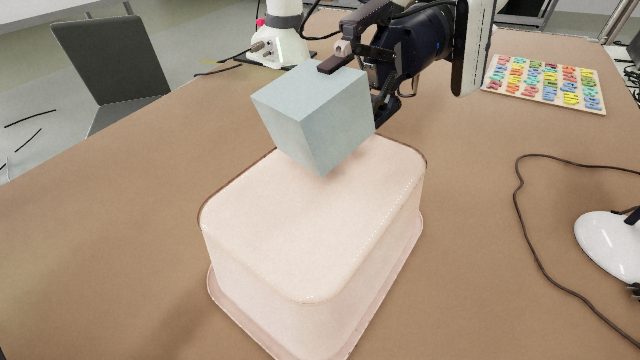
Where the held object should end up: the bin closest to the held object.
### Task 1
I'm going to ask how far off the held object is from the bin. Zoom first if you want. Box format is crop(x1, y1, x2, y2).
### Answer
crop(120, 20, 460, 360)
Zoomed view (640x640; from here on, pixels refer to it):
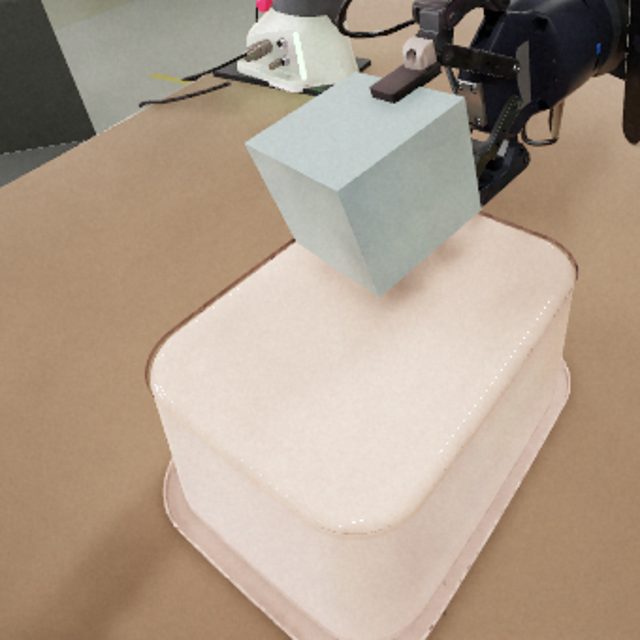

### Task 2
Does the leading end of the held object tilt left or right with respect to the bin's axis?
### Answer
right

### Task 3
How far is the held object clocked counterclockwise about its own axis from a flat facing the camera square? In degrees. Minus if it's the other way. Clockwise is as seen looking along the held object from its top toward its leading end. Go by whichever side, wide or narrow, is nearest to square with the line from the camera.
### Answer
30

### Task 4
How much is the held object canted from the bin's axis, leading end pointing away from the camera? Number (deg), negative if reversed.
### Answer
4

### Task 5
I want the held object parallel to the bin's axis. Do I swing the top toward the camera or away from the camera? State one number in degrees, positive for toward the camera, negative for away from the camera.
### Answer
-4

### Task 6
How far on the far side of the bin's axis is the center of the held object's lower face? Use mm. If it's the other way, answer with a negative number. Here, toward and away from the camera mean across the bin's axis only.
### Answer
31.9

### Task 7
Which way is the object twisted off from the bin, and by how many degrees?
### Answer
Clockwise, 12°

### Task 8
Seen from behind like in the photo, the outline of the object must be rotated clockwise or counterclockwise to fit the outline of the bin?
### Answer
counterclockwise

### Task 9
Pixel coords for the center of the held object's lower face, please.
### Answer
(385, 227)

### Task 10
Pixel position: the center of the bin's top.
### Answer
(379, 307)

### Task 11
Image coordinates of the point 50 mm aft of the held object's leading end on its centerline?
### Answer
(363, 164)

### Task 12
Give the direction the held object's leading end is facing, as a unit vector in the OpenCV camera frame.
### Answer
[0.27, 0.64, 0.72]

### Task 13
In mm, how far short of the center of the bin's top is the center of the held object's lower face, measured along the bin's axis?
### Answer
42.1 mm

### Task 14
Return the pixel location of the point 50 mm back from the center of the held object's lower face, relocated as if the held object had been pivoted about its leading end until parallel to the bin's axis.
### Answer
(384, 159)

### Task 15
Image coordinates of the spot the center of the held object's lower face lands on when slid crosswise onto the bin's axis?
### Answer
(378, 258)

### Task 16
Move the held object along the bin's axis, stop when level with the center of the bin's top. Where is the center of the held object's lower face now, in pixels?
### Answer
(385, 275)
